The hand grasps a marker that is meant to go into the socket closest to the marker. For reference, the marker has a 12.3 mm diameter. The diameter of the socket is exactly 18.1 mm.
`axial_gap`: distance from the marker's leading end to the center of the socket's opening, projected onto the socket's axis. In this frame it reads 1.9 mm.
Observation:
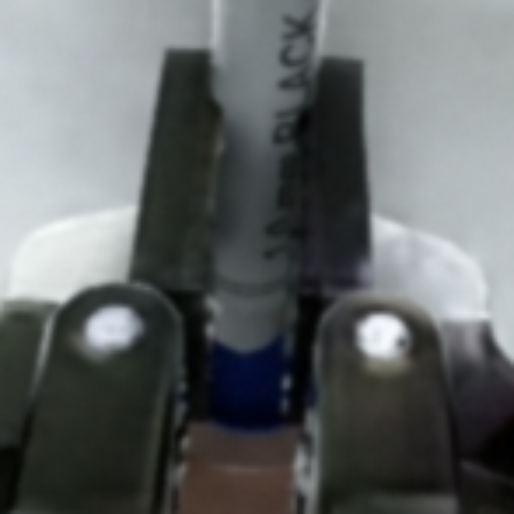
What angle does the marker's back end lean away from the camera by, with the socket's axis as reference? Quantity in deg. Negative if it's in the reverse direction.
-11

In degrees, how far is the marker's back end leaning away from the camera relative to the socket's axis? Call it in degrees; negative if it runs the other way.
-11

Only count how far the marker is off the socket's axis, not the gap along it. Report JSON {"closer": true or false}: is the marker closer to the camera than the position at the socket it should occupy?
{"closer": false}

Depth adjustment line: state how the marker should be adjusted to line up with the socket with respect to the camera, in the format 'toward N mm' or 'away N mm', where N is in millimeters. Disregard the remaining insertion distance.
toward 3.3 mm

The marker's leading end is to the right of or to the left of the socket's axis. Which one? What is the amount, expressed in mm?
left, 1.5 mm

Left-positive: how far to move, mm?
-1.5 mm

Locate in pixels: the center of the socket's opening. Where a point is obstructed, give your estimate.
[251, 378]

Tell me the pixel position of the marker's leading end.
[243, 350]

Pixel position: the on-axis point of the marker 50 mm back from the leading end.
[264, 83]

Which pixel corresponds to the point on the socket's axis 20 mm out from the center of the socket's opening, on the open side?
[262, 266]

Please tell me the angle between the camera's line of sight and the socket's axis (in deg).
44°

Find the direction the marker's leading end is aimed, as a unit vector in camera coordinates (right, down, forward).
[-0.10, 0.70, 0.70]

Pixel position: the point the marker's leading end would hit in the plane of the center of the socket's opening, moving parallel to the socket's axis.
[242, 359]

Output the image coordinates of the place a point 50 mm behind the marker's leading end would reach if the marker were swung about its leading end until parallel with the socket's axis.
[271, 34]

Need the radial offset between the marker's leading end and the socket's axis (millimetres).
3.7 mm
